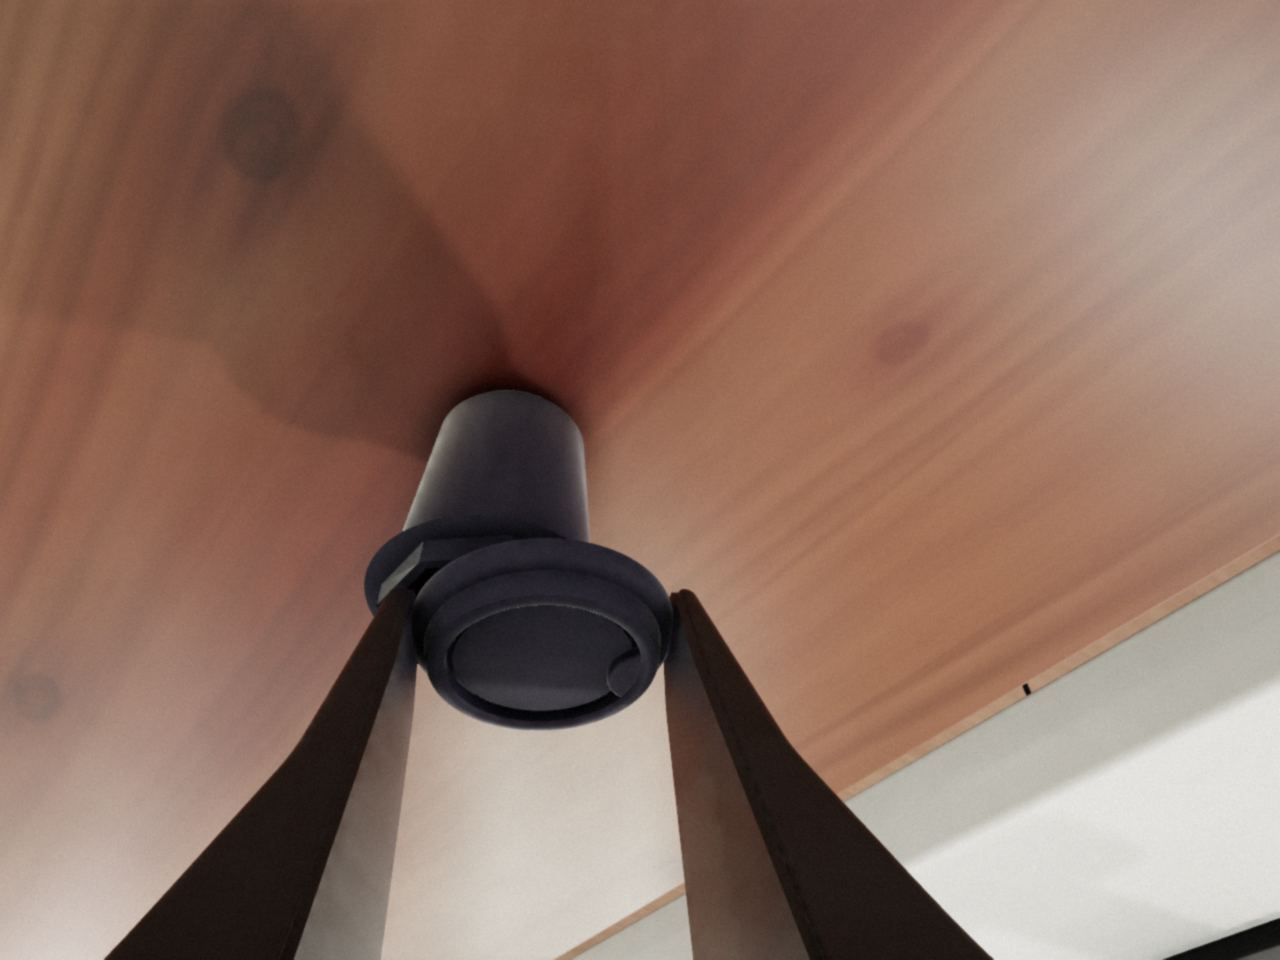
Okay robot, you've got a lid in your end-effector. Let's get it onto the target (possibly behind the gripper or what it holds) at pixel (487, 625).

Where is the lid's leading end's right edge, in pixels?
(671, 630)
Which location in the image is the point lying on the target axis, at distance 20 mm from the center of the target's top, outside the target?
(469, 751)
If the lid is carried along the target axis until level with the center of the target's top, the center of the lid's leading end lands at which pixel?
(544, 615)
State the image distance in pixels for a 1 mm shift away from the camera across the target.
4.4
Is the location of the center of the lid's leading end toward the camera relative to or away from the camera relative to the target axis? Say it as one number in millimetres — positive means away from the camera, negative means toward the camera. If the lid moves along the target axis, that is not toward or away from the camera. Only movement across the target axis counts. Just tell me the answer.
-4
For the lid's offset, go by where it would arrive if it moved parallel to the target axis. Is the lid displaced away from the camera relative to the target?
No
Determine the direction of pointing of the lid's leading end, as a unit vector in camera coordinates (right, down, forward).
[-0.07, -0.69, 0.72]
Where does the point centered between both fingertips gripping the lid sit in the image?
(538, 600)
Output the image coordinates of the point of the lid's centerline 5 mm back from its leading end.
(543, 655)
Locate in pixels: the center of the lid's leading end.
(543, 625)
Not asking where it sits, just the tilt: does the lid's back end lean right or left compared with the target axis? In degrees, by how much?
4° right
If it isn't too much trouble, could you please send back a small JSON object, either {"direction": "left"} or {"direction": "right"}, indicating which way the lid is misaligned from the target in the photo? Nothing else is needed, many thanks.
{"direction": "right"}
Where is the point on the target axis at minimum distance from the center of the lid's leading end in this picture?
(485, 635)
